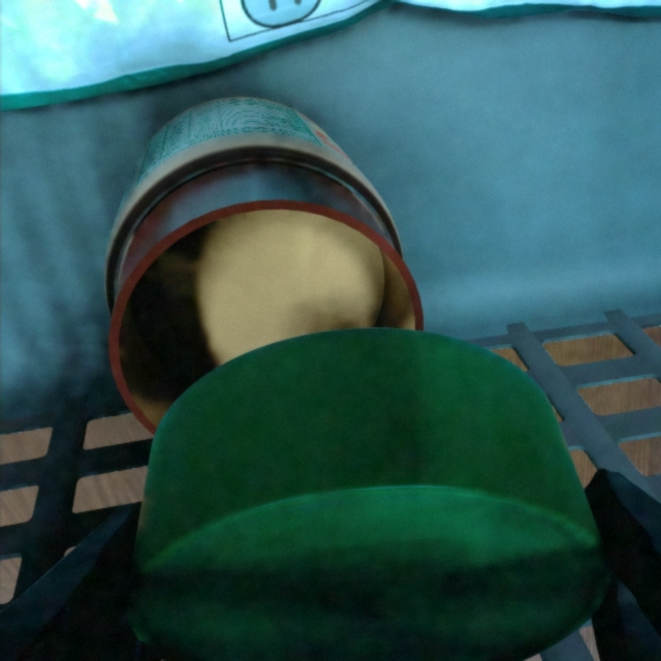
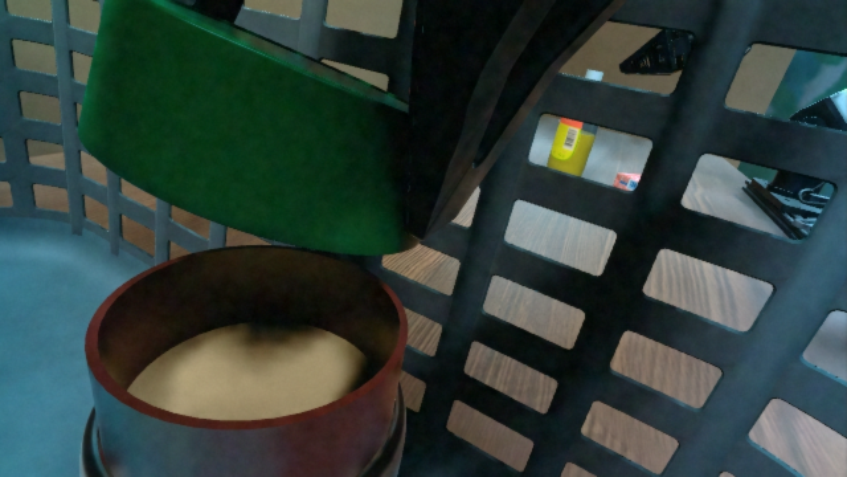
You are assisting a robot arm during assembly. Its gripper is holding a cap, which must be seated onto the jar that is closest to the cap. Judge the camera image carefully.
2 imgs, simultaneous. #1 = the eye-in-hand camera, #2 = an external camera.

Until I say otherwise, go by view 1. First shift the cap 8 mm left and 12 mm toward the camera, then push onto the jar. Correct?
No. Swing the cap's rear end 10° right and 11° toward the camera, pivoting on its leading end. Then make that move, and push it straight on.

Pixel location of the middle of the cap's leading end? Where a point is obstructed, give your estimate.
(355, 473)

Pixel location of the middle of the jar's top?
(273, 351)

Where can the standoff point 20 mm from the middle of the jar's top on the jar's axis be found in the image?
(287, 416)

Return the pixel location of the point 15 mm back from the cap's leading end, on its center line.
(363, 558)

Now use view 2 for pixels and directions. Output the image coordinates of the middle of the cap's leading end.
(276, 175)

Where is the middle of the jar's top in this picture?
(265, 311)

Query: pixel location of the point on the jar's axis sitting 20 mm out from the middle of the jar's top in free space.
(268, 221)

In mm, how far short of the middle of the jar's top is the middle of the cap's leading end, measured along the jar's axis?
24 mm

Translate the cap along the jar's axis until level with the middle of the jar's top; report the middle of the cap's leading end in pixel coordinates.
(272, 273)

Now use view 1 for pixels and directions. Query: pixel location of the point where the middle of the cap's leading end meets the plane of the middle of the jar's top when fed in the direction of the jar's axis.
(329, 389)

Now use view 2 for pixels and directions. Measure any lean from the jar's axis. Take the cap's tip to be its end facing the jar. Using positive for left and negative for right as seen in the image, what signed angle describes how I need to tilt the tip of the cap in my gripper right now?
-15°

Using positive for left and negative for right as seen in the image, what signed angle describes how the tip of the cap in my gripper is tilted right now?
15°

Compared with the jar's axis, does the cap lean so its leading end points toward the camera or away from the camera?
toward

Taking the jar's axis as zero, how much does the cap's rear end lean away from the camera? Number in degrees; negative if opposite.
2
